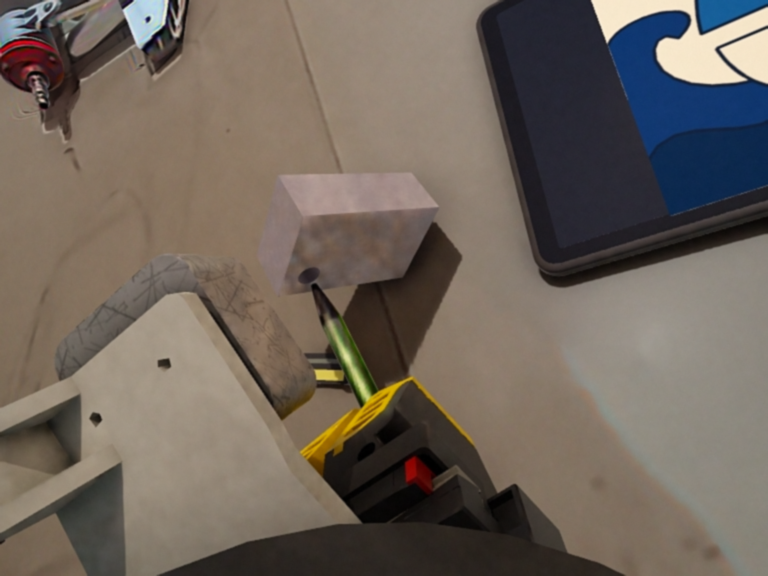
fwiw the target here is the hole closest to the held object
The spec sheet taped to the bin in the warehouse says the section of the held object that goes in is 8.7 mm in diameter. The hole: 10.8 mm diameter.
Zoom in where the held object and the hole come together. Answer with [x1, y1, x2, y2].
[280, 240, 380, 340]
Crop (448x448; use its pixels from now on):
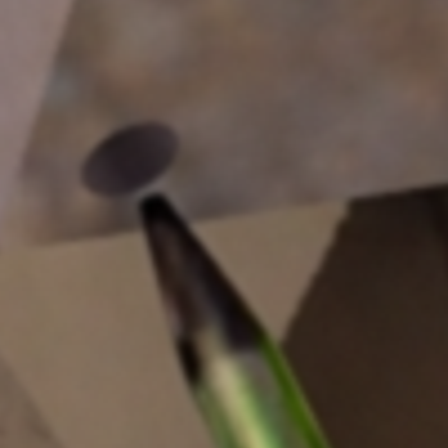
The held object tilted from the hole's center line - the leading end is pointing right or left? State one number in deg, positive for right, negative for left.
3
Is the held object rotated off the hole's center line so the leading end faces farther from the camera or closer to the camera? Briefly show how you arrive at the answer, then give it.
If it were straight, the held object would be seen about 55° from end-on
It's seen about 58° from end-on
Its rear end leans 58 - 55 = 3° farther from the camera, so its leading end points closer to the camera
=> closer
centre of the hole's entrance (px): (130, 160)
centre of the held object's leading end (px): (147, 194)
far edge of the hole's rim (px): (145, 186)
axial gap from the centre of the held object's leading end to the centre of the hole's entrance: 4.7 mm
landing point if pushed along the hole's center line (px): (129, 162)
